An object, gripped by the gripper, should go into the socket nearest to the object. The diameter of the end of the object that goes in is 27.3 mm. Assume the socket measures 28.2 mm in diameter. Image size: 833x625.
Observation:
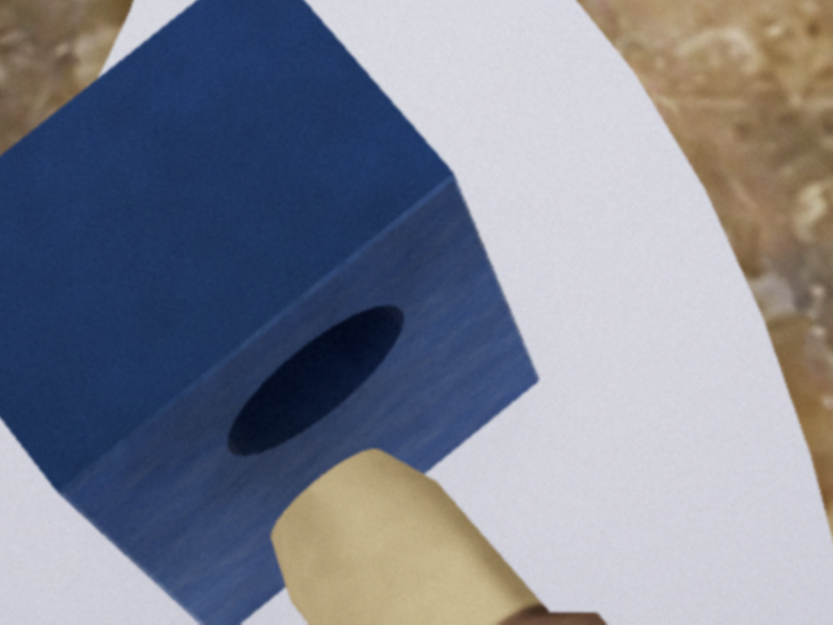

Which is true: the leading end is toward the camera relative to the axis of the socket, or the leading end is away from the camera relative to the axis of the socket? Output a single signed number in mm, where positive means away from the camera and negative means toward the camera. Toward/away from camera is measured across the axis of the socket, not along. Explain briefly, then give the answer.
Leading end at (322,490), socket at (316,381)
Gap along the axis ≈ 10.5 mm
Pushed straight in, it lands at (273,429)
Its miss has a component of 9.6 px away from the camera
Scale that way ≈ 2.37 px/mm
Offset = 9.6 / 2.37 = 4.1 mm
Answer: +4.1
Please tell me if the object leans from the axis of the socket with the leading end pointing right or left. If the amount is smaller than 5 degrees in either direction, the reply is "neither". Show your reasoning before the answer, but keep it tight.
Leading end at (322,490)
10 mm back along its center line: (370,549)
If it were straight, that would be at (370,549)
The difference has a component of 0.3 px right
At about 7.92 px/mm, that's 0.3 / 7.92 = 0.0 mm
Its tail end leans asin(0.0 / 10) = 0° that way
Answer: neither
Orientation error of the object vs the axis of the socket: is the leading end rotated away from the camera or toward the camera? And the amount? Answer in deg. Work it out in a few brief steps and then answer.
Leading end at (322,490)
10 mm back along its center line: (370,549)
If it were straight, that would be at (370,549)
The difference has a component of 0.2 px away from the camera
At about 2.05 px/mm, that's 0.2 / 2.05 = 0.1 mm
Its tail end leans asin(0.1 / 10) = 1° that way, so its leading end points toward the camera
Answer: toward, 1 degree
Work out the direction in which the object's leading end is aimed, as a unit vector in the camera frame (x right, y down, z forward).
[-0.61, -0.71, 0.35]
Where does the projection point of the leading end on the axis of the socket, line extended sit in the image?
(366,442)
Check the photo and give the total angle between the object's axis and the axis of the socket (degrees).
1 degree
